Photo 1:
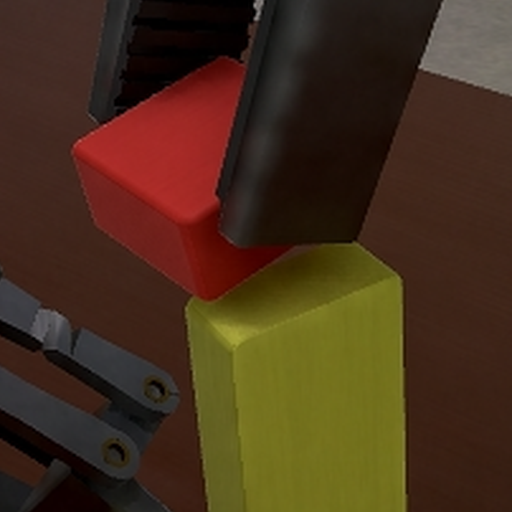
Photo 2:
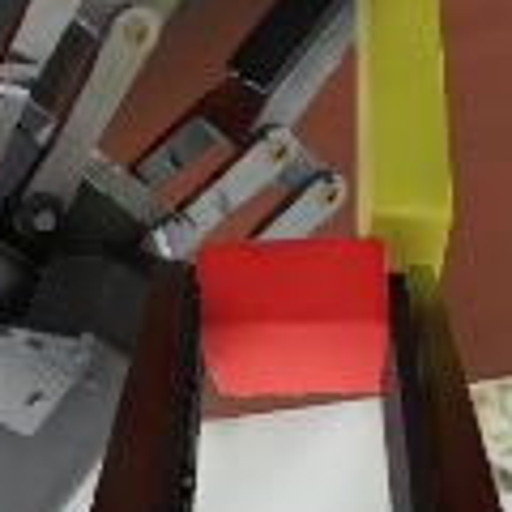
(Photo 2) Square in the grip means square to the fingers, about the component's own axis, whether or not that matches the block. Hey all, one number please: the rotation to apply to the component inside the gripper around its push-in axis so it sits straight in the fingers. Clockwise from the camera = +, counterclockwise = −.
7.3°
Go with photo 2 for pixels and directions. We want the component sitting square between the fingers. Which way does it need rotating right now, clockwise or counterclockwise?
It needs rotating clockwise, by 7.3°.
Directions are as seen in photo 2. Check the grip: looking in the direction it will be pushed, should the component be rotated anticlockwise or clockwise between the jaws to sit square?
It should be rotated clockwise between the jaws.
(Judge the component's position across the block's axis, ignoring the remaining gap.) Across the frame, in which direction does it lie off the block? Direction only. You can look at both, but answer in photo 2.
left
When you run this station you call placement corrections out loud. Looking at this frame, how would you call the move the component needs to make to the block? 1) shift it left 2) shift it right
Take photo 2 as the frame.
2
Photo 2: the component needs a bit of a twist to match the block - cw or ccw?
cw
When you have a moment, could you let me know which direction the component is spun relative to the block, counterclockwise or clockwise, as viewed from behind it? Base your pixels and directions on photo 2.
Counterclockwise
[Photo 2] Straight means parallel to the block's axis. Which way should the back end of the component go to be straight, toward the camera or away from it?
Toward the camera, by 9.4°.
